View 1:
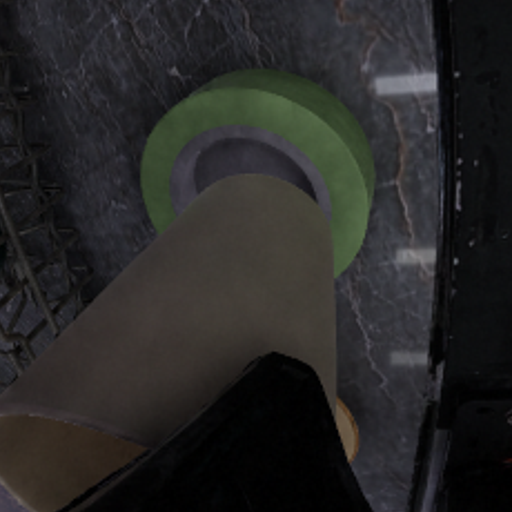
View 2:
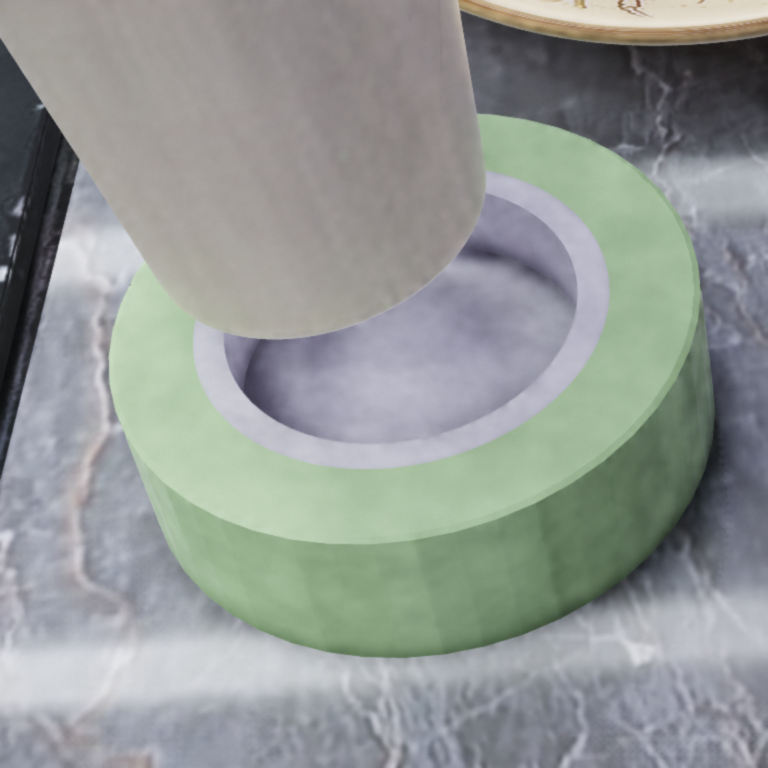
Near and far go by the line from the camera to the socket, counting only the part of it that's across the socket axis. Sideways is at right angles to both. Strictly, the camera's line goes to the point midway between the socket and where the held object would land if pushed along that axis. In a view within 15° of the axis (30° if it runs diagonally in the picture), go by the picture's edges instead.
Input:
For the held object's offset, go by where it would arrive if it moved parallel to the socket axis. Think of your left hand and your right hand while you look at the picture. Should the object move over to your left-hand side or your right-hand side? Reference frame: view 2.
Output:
It should move over to the right-hand side.
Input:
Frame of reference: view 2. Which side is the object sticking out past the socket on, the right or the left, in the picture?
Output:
left
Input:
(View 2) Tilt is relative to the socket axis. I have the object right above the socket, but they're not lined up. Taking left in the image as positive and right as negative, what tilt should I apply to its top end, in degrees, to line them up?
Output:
-5°
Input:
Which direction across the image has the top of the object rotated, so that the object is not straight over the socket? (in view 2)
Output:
Left
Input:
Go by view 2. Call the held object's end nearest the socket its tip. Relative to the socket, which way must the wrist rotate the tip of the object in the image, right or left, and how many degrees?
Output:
Left, 5 degrees
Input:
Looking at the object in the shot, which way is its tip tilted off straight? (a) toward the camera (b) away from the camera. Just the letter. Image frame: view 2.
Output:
a
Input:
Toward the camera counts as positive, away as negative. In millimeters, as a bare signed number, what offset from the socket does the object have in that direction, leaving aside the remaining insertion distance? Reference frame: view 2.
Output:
-7.6
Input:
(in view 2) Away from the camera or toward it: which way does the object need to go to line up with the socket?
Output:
toward
